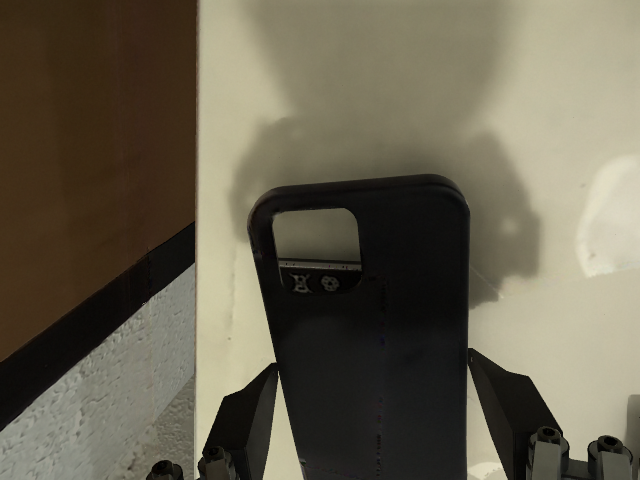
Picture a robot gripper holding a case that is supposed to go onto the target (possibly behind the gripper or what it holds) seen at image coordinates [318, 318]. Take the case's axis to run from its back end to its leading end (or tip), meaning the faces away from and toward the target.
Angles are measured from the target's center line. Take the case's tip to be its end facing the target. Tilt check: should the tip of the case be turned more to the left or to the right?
right
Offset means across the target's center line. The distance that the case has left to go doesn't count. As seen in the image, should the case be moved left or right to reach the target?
Left
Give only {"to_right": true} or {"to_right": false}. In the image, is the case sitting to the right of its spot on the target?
{"to_right": true}
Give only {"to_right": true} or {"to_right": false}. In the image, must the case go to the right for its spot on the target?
{"to_right": false}
